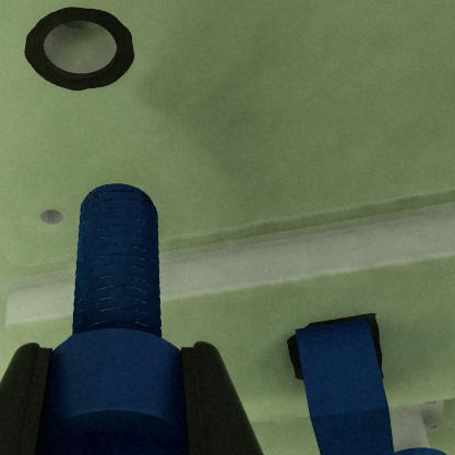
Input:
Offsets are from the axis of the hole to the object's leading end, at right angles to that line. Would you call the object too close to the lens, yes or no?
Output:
No
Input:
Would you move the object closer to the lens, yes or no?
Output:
Yes
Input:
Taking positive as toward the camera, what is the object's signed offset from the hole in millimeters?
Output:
-6 mm
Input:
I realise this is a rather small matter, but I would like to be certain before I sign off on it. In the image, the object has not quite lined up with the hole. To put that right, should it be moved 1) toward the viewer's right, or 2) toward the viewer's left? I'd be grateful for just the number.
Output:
2
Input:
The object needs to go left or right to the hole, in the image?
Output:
Left
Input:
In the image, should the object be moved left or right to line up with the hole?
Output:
Left
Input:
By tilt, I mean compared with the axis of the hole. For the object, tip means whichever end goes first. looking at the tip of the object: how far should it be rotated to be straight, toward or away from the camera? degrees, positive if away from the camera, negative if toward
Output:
-6.0°
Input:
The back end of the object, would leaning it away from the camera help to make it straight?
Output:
Yes
